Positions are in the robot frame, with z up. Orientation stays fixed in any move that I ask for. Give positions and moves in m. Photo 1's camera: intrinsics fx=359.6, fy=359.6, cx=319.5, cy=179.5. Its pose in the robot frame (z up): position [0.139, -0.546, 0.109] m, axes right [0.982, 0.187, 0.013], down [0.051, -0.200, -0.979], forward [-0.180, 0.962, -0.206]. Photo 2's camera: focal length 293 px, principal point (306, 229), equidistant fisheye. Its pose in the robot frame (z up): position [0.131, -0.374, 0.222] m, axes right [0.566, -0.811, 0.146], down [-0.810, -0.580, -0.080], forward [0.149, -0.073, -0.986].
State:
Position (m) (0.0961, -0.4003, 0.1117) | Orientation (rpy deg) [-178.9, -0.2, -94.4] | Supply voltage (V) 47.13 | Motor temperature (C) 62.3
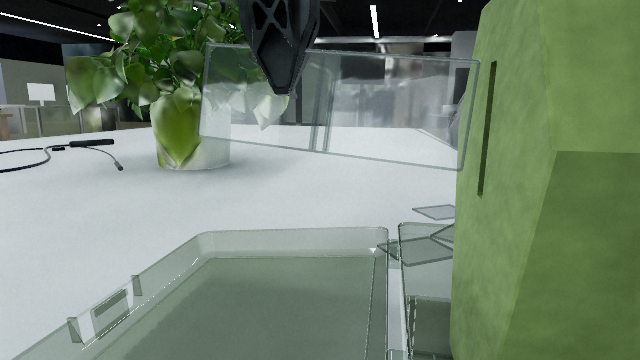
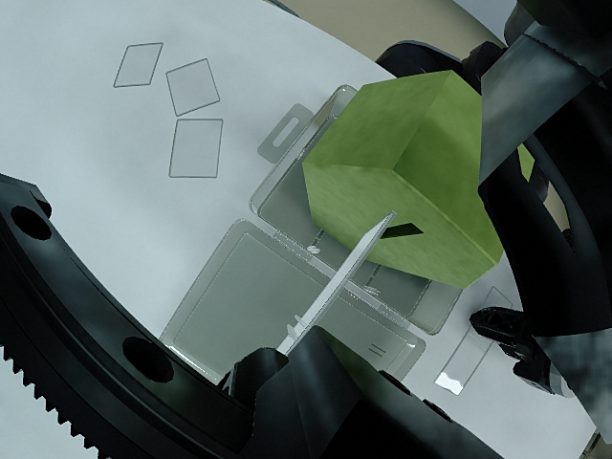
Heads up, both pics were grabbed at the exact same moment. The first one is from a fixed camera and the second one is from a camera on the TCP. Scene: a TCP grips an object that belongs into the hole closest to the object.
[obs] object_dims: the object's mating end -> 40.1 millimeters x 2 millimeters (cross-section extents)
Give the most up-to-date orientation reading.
[-178.9, -0.2, -94.4]
